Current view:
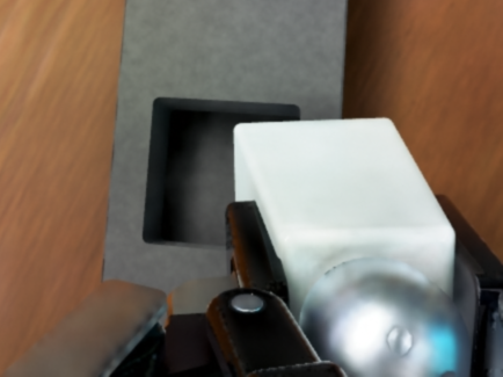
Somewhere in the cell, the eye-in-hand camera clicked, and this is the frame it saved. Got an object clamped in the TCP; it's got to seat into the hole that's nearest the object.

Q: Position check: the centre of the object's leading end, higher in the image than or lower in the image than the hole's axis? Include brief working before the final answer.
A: Leading end at (312, 193), hole at (220, 174)
Gap along the axis ≈ 12.0 mm
Pushed straight in, it lands at (312, 194)
Its miss has a component of 20.8 px toward the bottom of the picture
Scale that way ≈ 4.08 px/mm
Offset = 20.8 / 4.08 = 5.1 mm
So: lower
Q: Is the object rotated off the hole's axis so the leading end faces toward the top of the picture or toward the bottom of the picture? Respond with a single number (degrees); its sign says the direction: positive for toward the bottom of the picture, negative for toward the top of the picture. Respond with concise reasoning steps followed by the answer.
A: Leading end at (312, 193)
50 mm back along its center line: (358, 294)
If it were straight, that would be at (310, 185)
The difference has a component of 109.3 px toward the bottom of the picture
At about 5.87 px/mm, that's 109.3 / 5.87 = 18.6 mm
Its tail end leans asin(18.6 / 50) = 22° that way, so its leading end points toward the top of the picture
So: -22
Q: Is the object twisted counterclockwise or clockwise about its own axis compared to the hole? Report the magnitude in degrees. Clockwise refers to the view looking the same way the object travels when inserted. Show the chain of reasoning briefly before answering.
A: Across its leading end, its midline runs from (234, 195) to (389, 190)
Matched to the hole, that would run from (234, 189) to (389, 197)
So it's rolled about 5° counterclockwise
So: counterclockwise, 5°
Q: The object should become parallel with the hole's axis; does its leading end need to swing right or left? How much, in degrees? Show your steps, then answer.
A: Leading end at (312, 193)
50 mm back along its center line: (358, 294)
If it were straight, that would be at (310, 185)
The difference has a component of 45.1 px right
At about 5.94 px/mm, that's 45.1 / 5.94 = 7.6 mm
Its tail end leans asin(7.6 / 50) = 9° that way, so its leading end points left
So: right, 9°
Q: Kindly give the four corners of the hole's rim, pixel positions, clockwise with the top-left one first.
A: (153, 96), (300, 104), (291, 257), (141, 243)
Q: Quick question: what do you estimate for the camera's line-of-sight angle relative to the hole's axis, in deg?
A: 7°
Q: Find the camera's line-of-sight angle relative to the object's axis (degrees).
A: 22°
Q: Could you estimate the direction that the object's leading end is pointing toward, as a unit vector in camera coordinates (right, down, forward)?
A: [0.05, -0.24, 0.97]
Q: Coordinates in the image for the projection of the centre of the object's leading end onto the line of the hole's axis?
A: (215, 172)
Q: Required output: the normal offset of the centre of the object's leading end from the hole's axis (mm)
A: 22.8 mm
